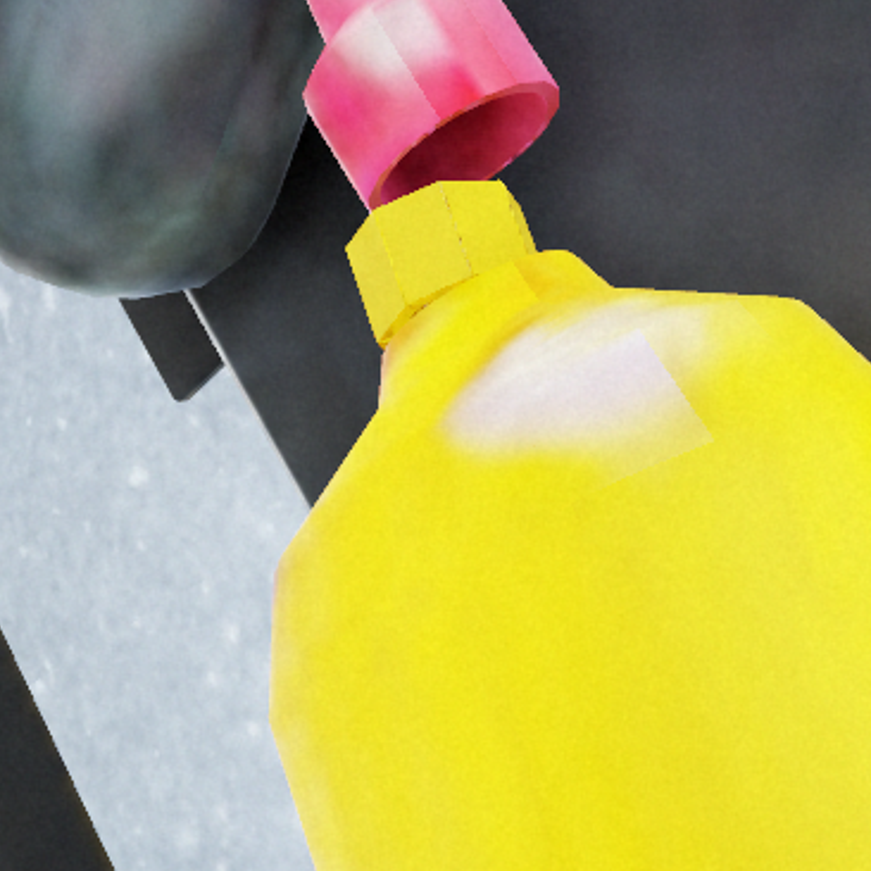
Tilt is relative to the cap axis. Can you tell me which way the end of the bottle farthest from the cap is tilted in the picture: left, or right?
Left

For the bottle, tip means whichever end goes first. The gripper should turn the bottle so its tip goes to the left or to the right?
So the tip goes to the left.

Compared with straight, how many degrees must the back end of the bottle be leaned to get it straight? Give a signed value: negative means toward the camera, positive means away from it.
+10°

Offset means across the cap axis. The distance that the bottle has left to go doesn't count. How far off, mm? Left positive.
5.6 mm

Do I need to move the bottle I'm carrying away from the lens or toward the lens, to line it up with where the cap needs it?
I need to move it away from the lens.

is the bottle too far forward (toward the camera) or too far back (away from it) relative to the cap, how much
too far forward, 2.7 mm
